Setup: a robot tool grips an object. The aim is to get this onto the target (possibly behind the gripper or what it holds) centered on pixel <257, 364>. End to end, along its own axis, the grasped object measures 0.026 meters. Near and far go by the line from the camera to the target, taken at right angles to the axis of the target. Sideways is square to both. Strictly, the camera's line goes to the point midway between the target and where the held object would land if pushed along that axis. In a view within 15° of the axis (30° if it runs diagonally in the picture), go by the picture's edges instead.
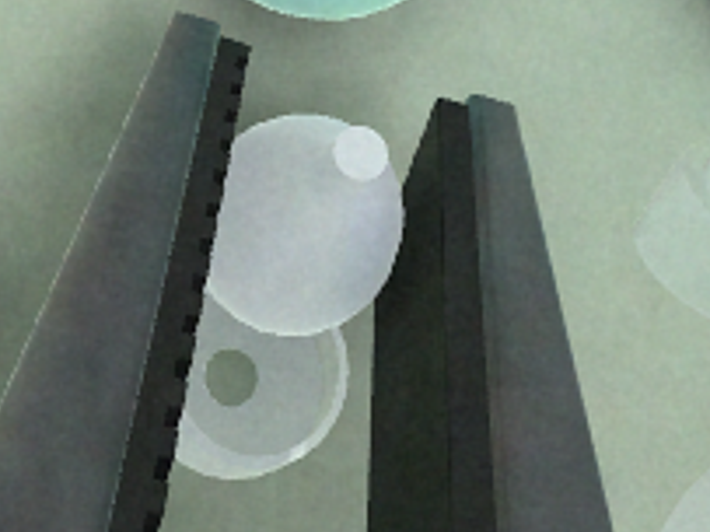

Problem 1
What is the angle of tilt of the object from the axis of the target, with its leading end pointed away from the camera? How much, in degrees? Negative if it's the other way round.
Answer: 1

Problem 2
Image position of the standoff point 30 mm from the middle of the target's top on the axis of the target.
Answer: (351,319)

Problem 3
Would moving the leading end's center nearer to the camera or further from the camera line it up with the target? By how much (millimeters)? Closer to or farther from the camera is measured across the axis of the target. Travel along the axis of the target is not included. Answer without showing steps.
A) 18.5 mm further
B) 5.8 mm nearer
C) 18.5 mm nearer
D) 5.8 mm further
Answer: B

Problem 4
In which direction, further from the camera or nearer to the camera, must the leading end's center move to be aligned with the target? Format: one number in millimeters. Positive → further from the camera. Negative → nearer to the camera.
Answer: -5.8

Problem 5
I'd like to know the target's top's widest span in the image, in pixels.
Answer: 204

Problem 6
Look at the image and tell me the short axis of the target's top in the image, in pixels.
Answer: 185

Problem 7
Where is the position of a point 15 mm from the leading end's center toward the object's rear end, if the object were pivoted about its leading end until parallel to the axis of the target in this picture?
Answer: (334,198)

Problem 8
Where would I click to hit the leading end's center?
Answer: (288,232)

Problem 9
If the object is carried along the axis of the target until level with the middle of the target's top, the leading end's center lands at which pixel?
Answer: (260,253)

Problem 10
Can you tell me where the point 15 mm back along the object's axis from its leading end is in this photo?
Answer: (327,189)

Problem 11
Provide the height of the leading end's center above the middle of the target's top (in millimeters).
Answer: 10.5

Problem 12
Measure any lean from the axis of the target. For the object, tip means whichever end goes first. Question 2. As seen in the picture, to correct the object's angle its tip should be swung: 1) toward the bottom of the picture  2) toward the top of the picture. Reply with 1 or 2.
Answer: 2

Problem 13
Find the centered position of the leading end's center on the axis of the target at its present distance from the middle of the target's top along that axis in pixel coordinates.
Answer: (286,350)

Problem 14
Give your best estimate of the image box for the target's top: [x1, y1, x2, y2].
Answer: [163, 266, 350, 469]
